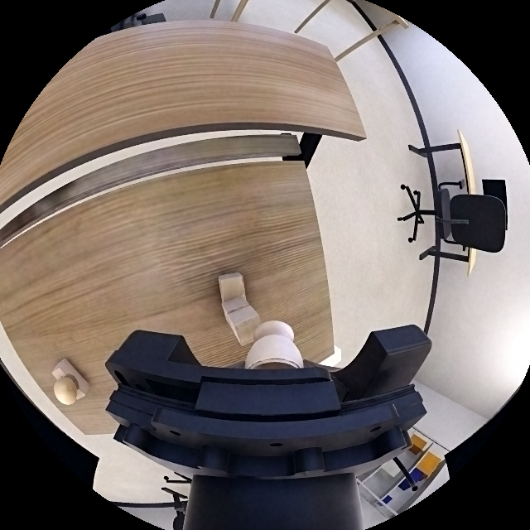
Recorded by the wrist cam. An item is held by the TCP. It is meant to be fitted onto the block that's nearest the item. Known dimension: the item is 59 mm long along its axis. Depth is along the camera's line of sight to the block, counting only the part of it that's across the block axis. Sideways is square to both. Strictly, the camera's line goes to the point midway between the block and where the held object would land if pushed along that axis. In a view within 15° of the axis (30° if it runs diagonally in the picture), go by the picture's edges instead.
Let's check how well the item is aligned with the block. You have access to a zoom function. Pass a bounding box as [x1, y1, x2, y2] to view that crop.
[200, 280, 330, 410]
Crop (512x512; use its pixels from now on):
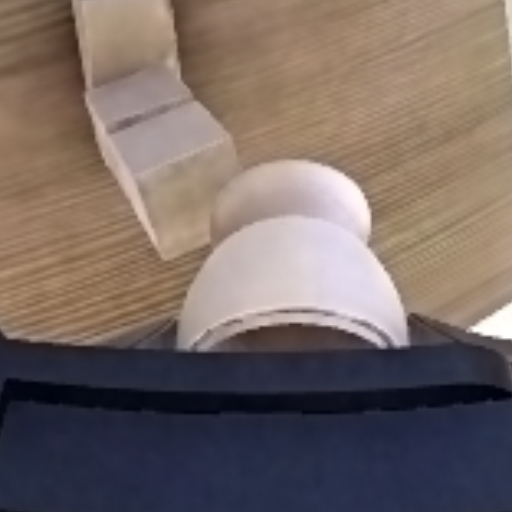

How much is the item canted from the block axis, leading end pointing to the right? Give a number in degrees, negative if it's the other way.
+24

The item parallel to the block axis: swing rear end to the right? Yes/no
yes
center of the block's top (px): [198, 202]
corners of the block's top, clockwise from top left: [131, 178], [233, 136], [259, 222], [164, 264]
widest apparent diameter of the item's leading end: 160 px
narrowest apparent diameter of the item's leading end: 125 px
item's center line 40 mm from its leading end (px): [292, 332]
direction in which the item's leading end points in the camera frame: [0.02, -0.26, 0.97]
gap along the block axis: 21 mm
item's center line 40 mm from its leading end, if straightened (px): [372, 308]
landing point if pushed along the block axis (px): [256, 190]
